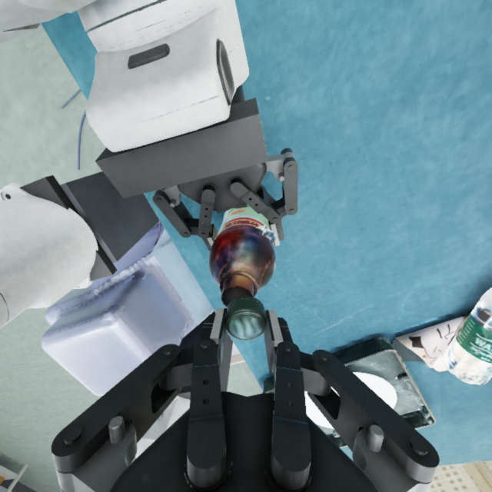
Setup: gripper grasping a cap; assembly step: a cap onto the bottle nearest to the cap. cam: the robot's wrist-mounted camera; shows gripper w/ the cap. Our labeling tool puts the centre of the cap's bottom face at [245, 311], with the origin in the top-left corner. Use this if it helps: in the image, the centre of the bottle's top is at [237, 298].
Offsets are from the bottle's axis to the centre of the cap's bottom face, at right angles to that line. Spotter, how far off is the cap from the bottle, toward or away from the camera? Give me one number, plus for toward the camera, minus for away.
-1.5 mm
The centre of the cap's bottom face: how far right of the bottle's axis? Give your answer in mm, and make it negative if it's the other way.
+7.7
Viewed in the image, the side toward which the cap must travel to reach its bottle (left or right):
Left
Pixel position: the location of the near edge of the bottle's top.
[238, 285]
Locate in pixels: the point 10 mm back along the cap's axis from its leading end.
[245, 320]
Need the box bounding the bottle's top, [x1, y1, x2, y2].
[221, 285, 253, 310]
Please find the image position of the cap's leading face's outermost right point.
[264, 312]
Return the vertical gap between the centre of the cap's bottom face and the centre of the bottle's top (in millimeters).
11.1
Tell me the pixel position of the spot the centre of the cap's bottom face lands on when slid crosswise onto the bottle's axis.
[235, 308]
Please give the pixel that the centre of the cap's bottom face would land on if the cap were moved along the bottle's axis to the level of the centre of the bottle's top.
[246, 301]
